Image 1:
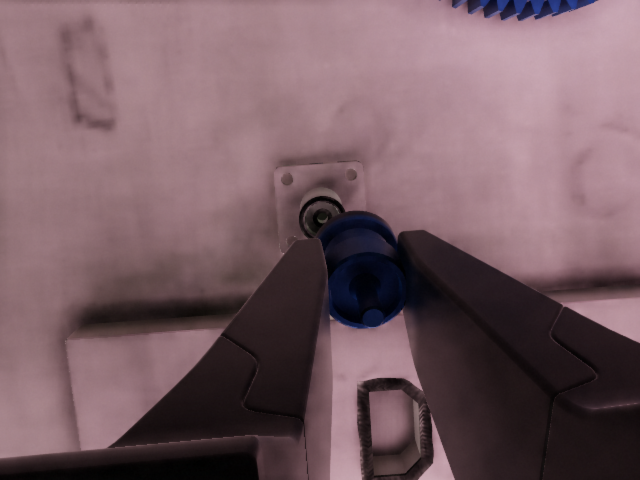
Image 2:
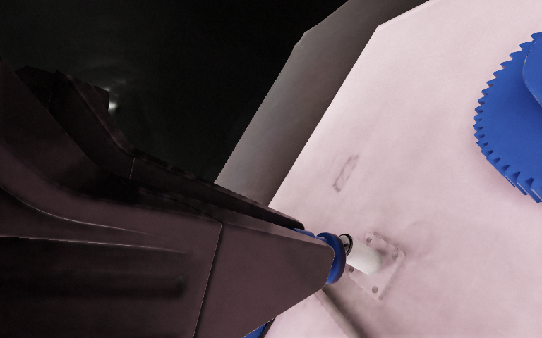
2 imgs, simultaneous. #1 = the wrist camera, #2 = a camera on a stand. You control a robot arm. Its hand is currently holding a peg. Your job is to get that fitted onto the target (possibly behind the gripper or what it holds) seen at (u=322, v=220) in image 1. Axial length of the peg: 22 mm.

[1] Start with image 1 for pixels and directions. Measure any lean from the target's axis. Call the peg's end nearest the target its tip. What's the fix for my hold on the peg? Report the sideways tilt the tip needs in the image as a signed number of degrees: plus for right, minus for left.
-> 3°
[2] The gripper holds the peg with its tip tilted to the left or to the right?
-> The tip is tilted to the left.
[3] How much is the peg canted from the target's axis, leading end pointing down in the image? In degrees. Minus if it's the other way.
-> -15
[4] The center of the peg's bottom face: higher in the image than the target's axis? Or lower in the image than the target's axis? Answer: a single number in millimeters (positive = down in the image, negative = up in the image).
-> 4.0
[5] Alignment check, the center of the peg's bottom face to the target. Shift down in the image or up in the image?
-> up
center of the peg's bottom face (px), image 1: [354, 248]
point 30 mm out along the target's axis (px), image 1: [327, 255]
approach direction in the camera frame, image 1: [-0.02, -0.18, 0.98]
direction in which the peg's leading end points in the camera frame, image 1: [-0.07, -0.43, 0.90]
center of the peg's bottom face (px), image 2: [330, 258]
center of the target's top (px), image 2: [341, 245]
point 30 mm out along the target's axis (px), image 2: [266, 203]
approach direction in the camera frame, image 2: [0.79, 0.50, 0.35]
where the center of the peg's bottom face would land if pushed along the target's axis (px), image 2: [343, 264]
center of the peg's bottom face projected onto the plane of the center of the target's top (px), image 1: [352, 242]
